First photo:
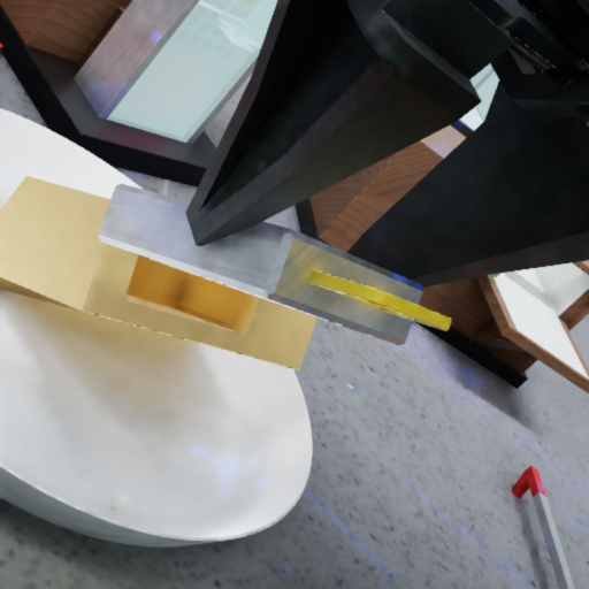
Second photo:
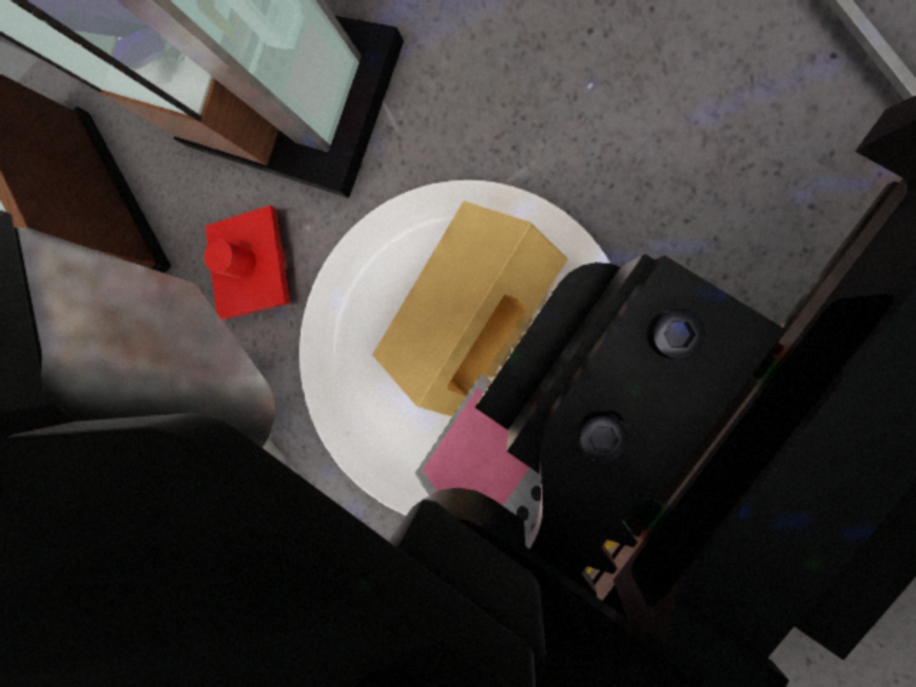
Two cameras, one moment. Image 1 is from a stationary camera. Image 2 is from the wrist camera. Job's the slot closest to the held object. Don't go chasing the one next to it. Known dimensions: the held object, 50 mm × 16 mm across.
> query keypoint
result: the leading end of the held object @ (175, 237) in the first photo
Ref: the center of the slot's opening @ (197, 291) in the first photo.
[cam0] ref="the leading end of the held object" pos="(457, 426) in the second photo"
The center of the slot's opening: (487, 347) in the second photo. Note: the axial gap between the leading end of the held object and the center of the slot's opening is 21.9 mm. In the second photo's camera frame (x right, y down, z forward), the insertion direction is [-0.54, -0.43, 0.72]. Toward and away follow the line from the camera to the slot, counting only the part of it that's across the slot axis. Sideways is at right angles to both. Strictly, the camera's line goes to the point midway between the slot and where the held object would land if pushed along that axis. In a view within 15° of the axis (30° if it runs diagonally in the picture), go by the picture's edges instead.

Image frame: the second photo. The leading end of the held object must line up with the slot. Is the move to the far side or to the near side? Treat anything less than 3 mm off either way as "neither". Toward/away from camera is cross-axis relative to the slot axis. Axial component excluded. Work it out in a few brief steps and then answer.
The second photo: leading end at (457, 426), slot at (487, 347)
The first photo: leading end at (175, 237), slot at (197, 291)
Let g be the gap along the axis, d the offset away from the second photo's camera, and s the offset downward in the second photo
s ≈ 34.4 mm
In the second photo it looks 9.8 mm out along the axis: 0.73 g + 0.68 d - 0.08 s = 9.8
In the first photo it looks -12.1 mm across the axis (down is positive): 0.98 d - 0.21 s = -12.1
Solving: g = 21.8 mm, d = -5.0 mm
=> far side

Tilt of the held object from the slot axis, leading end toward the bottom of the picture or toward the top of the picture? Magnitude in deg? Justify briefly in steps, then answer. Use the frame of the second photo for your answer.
Leading end at (457, 426)
30 mm back along its center line: (502, 476)
If it were straight, that would be at (502, 475)
The difference has a component of 1.5 px toward the bottom of the picture
At about 2.82 px/mm, that's 1.5 / 2.82 = 0.5 mm
Its rear end leans asin(0.5 / 30) = 1° that way, so its leading end points toward the top of the picture
=> up, 1 degree

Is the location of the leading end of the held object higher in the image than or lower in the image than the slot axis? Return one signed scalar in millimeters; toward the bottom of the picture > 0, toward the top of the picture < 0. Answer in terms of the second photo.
34.4
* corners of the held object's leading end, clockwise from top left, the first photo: (113, 181), (248, 235), (230, 287), (93, 238)
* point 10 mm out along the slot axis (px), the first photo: (217, 298)
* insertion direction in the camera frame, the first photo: [-0.67, -0.22, 0.71]
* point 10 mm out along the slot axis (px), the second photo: (500, 357)
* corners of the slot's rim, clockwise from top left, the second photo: (506, 291), (527, 306), (469, 397), (445, 388)
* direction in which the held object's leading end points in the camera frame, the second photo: [-0.53, -0.45, 0.72]
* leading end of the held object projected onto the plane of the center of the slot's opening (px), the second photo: (431, 398)
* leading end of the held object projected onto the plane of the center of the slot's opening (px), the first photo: (129, 223)
